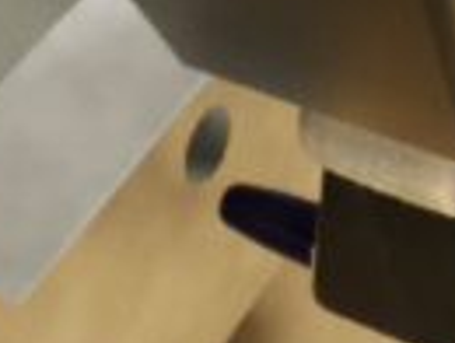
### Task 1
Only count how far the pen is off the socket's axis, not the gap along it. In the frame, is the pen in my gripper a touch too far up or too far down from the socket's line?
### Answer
down

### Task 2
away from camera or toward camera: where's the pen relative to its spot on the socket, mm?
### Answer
away from camera, 2.6 mm
